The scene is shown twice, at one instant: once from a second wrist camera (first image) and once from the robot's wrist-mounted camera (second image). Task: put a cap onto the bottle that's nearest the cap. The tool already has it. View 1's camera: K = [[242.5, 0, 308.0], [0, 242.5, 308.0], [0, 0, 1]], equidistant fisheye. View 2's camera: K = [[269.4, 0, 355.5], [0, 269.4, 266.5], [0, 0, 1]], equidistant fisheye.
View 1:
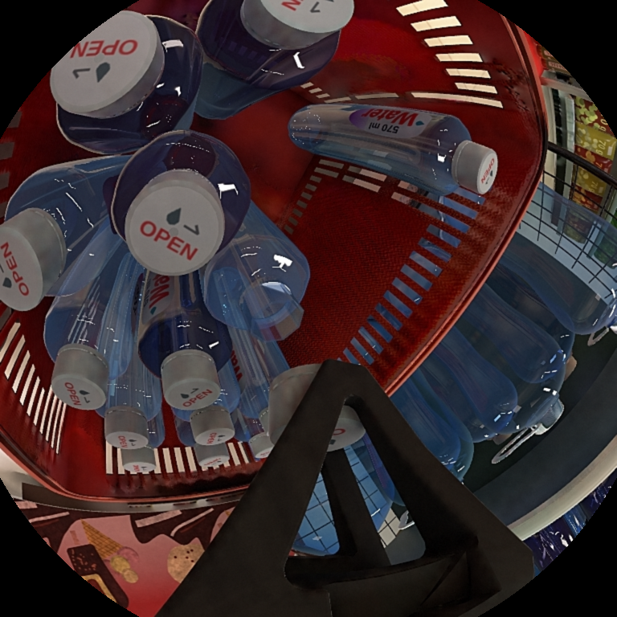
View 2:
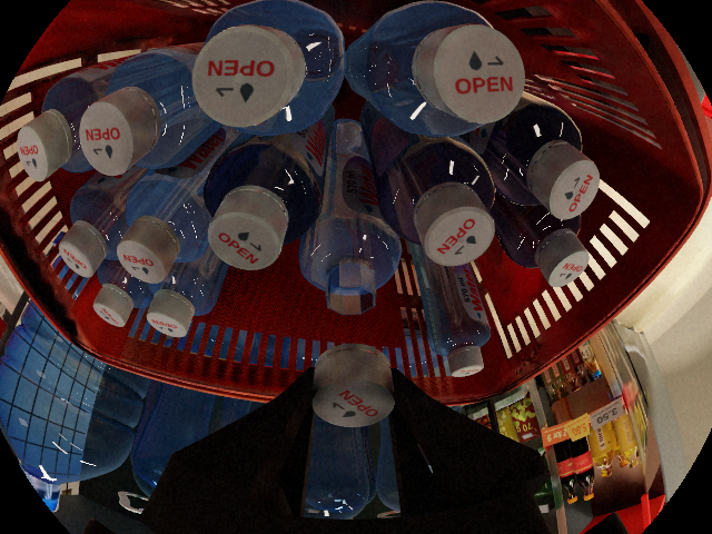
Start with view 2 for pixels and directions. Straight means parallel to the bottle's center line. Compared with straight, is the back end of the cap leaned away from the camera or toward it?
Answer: Toward the camera
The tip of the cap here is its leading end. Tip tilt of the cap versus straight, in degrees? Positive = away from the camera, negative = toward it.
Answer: +22°
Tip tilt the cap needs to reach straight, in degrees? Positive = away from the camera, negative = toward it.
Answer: -22°
